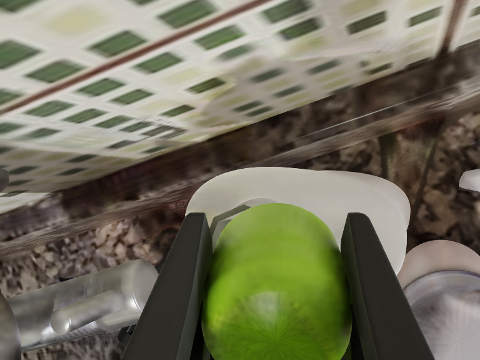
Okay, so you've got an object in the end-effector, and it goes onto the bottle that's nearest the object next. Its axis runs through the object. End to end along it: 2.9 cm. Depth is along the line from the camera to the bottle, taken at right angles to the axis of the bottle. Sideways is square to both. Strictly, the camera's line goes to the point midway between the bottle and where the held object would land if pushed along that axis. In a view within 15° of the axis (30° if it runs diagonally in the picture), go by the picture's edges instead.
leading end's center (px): (276, 261)
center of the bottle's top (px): (244, 250)
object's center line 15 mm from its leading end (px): (276, 296)
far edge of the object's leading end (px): (223, 290)
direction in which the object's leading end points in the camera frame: [0.07, -0.27, 0.96]

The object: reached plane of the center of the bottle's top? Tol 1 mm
no
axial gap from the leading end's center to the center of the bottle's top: 10 mm
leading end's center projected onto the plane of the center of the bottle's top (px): (286, 255)

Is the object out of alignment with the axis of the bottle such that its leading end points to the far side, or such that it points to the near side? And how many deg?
far side, 4°

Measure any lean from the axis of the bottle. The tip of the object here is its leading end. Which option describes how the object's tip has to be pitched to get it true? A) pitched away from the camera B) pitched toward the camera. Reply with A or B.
B

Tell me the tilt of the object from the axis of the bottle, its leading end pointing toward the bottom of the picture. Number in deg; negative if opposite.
-20

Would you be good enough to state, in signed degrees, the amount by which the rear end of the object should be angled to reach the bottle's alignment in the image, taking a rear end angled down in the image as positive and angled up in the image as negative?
-20°

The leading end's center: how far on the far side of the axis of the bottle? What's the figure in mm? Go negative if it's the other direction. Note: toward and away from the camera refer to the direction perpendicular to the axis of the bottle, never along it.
-8

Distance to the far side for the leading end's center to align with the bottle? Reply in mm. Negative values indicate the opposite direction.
8
